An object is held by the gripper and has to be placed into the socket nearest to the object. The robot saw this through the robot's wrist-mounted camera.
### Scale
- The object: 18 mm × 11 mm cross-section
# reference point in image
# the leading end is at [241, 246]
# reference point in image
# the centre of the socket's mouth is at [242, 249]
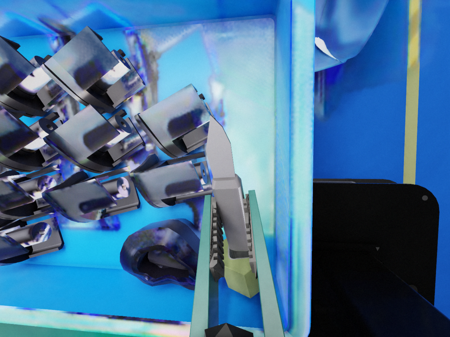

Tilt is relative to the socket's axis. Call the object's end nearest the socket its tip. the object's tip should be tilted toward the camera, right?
yes
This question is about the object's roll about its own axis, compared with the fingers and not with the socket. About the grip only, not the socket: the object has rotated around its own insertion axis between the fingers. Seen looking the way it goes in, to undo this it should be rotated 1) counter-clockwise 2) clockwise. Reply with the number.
1
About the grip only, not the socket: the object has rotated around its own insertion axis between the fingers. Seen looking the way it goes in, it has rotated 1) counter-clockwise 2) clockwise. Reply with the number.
2
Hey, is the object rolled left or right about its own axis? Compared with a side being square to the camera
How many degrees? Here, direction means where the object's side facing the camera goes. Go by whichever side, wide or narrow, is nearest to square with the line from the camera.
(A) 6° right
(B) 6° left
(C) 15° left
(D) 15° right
C
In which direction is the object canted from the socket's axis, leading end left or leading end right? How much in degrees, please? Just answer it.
Left, 1°
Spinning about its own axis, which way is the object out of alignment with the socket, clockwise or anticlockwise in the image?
It's out clockwise.
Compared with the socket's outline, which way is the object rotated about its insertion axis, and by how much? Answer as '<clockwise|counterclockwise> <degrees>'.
clockwise 7
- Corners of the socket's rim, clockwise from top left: [229, 243], [254, 240], [256, 256], [229, 259]
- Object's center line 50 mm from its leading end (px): [231, 205]
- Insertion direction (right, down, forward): [0.20, 0.82, 0.54]
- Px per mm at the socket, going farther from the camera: 1.1
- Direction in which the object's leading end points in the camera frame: [0.17, 0.77, 0.62]
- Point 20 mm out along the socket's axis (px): [238, 233]
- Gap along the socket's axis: 3.8 mm
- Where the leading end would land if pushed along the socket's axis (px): [241, 249]
